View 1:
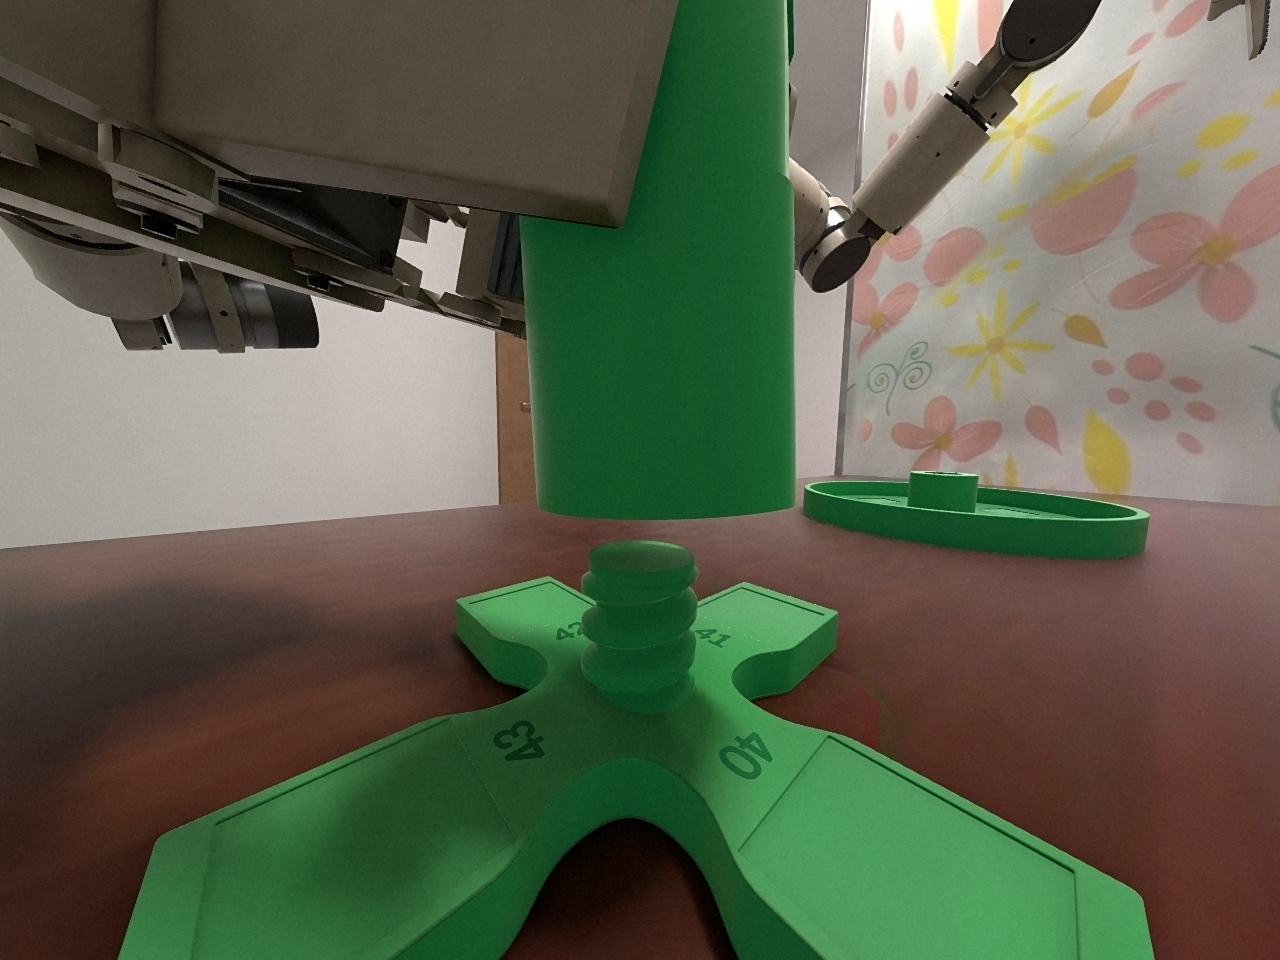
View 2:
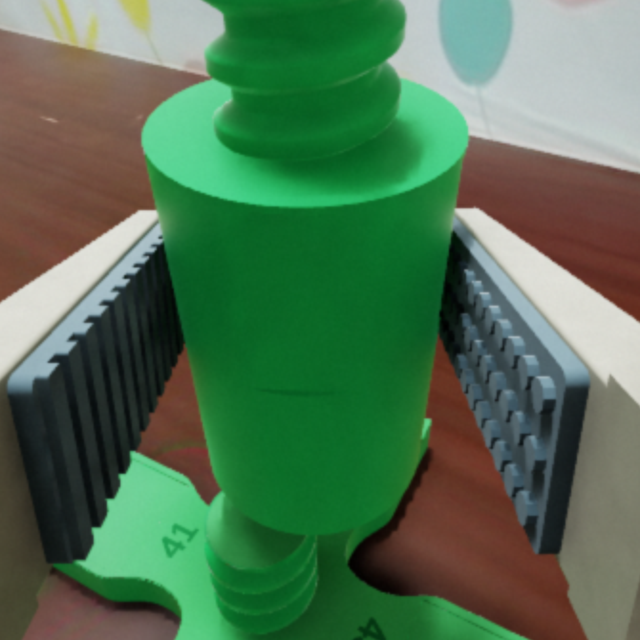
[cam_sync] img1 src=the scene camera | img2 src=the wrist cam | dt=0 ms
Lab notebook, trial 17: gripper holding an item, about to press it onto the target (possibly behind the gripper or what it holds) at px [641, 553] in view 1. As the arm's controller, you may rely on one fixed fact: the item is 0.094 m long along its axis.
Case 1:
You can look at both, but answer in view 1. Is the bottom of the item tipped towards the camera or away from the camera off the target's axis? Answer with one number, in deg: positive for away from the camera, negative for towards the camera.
-1
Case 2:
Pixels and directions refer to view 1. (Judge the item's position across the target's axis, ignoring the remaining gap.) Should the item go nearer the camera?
No
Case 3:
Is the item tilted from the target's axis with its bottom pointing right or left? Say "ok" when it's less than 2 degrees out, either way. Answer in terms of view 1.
Right
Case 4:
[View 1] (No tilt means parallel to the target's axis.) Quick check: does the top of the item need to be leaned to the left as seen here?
No.
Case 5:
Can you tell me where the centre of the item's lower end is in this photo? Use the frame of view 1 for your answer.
(670, 495)
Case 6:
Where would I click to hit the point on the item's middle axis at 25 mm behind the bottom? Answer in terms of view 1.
(665, 337)
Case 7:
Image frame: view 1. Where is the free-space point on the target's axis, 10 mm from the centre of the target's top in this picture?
(642, 505)
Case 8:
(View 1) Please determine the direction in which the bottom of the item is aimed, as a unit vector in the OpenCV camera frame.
[0.04, 1.00, 0.08]
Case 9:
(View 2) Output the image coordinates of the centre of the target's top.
(257, 518)
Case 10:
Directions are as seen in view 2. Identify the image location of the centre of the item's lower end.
(315, 438)
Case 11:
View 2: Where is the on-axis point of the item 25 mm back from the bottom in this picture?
(312, 350)
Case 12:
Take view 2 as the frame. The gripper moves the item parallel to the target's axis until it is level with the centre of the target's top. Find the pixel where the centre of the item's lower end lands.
(316, 481)
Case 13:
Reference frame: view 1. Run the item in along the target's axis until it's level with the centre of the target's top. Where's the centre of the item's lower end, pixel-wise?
(668, 579)
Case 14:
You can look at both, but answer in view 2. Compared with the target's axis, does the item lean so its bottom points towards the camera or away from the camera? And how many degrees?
3 degrees away
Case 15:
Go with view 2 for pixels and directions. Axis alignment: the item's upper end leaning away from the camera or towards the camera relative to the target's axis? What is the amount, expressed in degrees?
3 degrees towards
